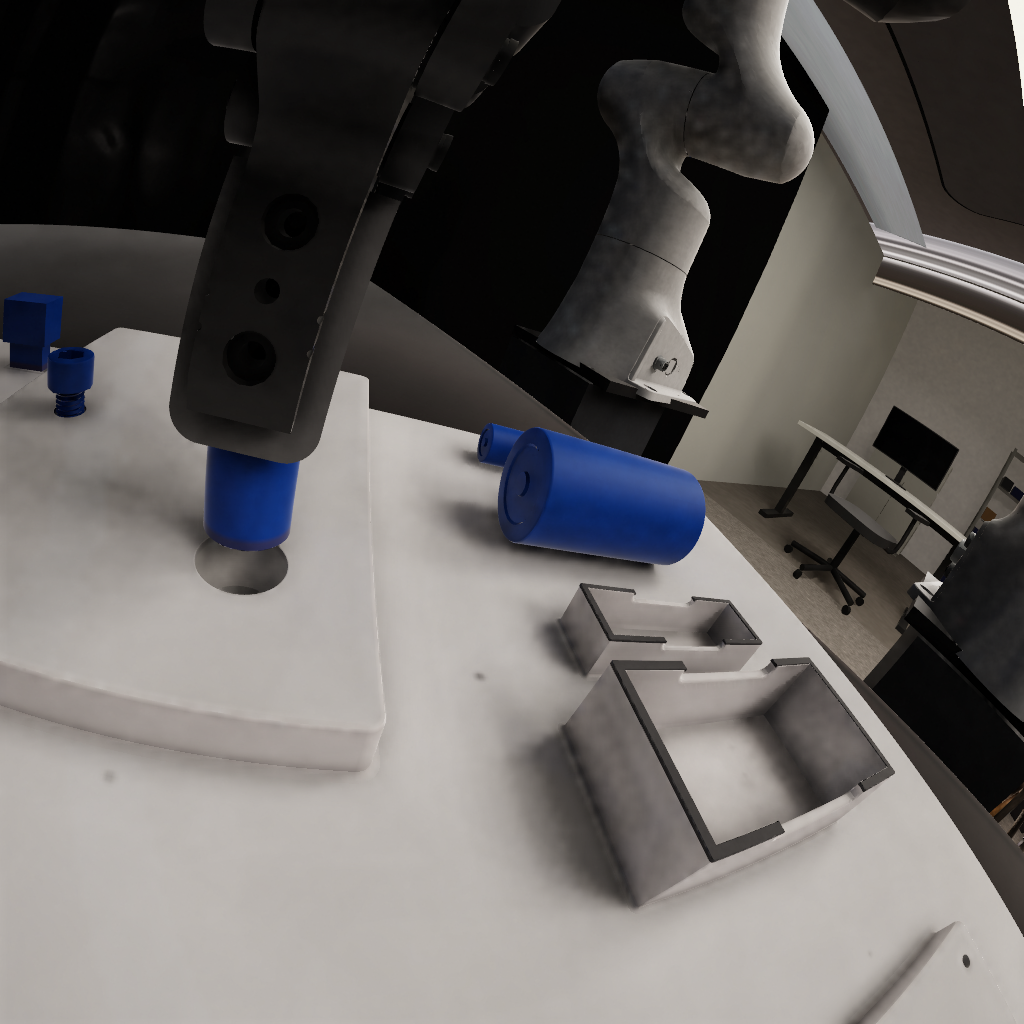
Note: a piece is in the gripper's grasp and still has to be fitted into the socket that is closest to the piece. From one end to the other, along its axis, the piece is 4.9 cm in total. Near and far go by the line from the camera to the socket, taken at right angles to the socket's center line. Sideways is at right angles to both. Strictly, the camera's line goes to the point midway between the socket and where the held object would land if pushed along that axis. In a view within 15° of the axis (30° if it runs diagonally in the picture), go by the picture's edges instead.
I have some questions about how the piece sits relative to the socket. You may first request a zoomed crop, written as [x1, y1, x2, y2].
[140, 420, 360, 640]
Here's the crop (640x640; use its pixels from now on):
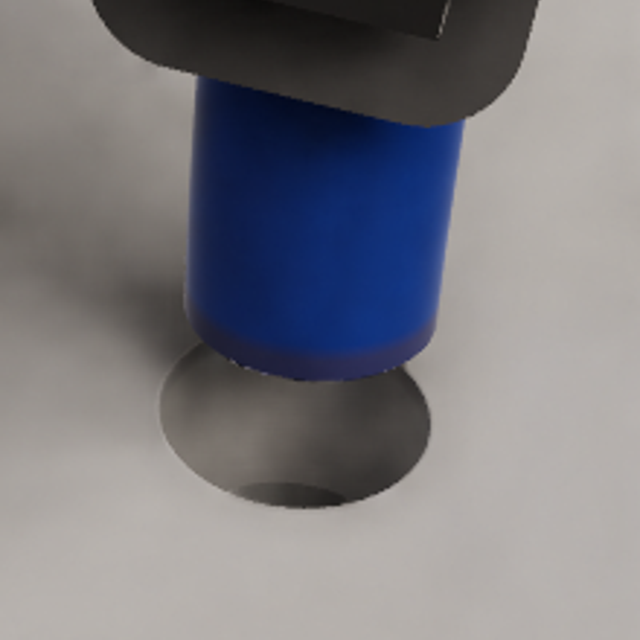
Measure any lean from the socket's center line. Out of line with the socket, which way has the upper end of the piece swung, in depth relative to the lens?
Away from the lens
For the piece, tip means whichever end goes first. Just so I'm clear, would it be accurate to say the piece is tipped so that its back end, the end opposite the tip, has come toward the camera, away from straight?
No
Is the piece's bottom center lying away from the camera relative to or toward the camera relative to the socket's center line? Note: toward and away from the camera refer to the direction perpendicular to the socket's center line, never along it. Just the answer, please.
Away
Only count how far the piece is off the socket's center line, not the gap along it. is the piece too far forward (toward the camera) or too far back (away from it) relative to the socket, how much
too far back, 5.3 mm
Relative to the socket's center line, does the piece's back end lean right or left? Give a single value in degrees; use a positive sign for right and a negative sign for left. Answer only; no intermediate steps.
-1
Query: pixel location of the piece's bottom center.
(310, 313)
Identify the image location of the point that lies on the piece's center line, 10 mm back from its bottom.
(323, 166)
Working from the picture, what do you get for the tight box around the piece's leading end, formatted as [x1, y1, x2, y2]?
[184, 248, 436, 387]
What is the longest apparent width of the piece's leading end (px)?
252 px
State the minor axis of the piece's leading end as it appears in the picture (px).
138 px
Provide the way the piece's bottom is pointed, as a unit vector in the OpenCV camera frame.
[-0.31, 0.86, 0.39]
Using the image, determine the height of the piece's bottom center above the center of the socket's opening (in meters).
0.0033 m
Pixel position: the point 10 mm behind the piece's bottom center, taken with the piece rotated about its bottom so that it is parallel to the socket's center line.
(326, 173)
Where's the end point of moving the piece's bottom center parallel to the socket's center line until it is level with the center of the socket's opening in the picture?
(307, 355)
